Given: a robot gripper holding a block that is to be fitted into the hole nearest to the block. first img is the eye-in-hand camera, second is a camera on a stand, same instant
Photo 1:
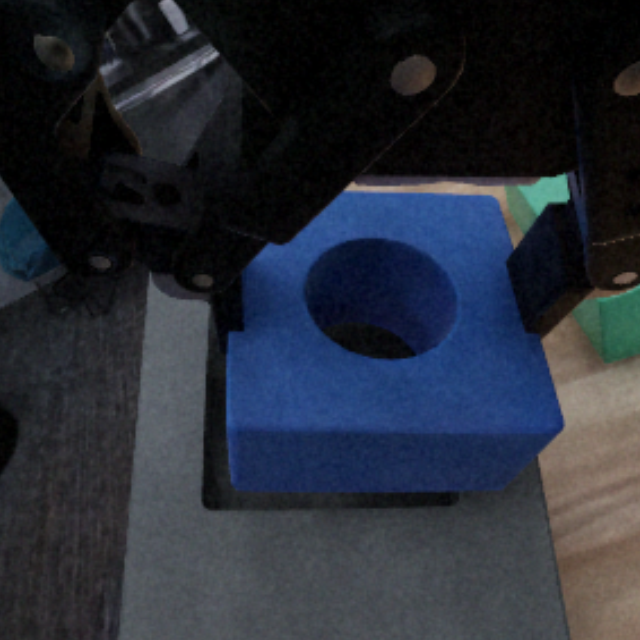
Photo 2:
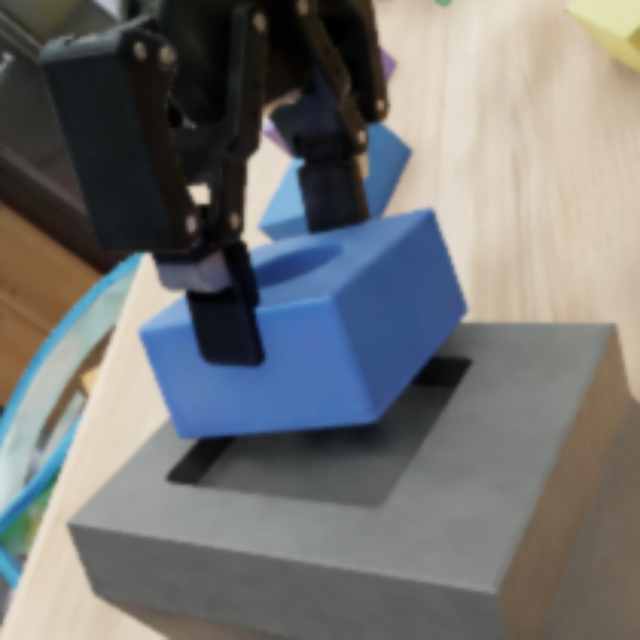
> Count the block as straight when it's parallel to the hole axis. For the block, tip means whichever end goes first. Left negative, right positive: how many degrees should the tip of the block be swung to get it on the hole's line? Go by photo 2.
-4°
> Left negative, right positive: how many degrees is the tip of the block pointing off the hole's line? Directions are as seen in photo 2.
4°
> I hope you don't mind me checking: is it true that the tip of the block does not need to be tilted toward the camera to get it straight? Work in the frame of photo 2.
Yes
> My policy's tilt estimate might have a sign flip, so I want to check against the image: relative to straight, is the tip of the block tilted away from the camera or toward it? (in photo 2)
The tip is tilted toward the camera.
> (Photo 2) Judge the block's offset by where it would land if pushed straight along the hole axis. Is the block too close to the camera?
No.
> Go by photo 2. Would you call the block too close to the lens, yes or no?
No
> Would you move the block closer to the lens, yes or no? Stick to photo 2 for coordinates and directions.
Yes
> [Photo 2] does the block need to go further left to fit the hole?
yes
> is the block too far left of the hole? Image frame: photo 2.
no
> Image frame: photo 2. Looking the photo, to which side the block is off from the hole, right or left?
Right
